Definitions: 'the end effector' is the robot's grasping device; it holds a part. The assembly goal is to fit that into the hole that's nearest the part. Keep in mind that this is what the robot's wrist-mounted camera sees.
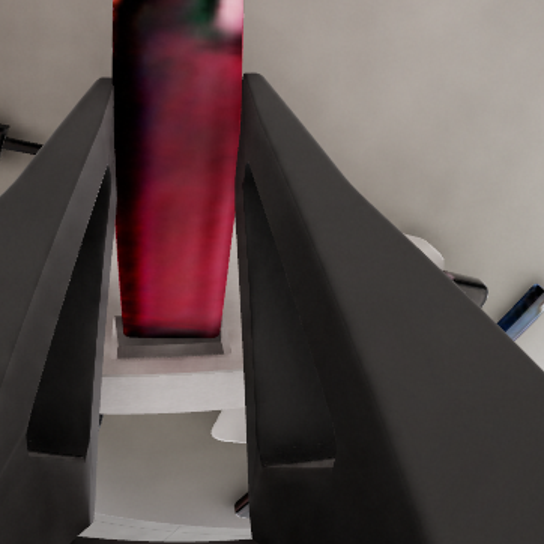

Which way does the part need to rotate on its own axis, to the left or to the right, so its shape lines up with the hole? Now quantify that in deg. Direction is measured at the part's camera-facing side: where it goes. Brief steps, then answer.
Across its leading end, its midline runs from (125, 324) to (217, 324)
Matched to the hole, that would run from (125, 325) to (217, 322)
So it's rolled about 3° to the left
=> right, 3°
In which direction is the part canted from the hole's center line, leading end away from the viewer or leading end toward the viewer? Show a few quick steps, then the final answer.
If it were straight, the part would be seen about 47° from end-on
It's seen about 41° from end-on
Its tail end leans 47 - 41 = 6° toward the viewer, so its leading end points away from the viewer
=> away
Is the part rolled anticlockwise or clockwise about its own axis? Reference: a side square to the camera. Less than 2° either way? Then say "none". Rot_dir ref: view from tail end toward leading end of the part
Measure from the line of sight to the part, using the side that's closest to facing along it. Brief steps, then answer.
Across its leading end, its midline runs from (125, 324) to (217, 324)
Square to the camera, that would run from (125, 324) to (217, 324)
So it's rolled about 0°
=> none
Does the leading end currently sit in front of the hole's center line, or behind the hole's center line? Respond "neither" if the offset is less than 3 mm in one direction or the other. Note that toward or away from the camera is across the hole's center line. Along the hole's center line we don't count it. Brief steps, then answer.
Leading end at (171, 324), hole at (169, 335)
Gap along the axis ≈ 3.3 mm
Pushed straight in, it lands at (171, 334)
Its miss has a component of 0.5 px away from the viewer
Scale that way ≈ 2.74 px/mm
Offset = 0.5 / 2.74 = 0.2 mm
=> neither
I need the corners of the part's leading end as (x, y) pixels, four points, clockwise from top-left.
(126, 309), (216, 310), (219, 339), (123, 339)
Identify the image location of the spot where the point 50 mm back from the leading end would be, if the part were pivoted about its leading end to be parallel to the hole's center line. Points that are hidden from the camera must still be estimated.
(165, 129)
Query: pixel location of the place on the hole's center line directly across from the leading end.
(169, 325)
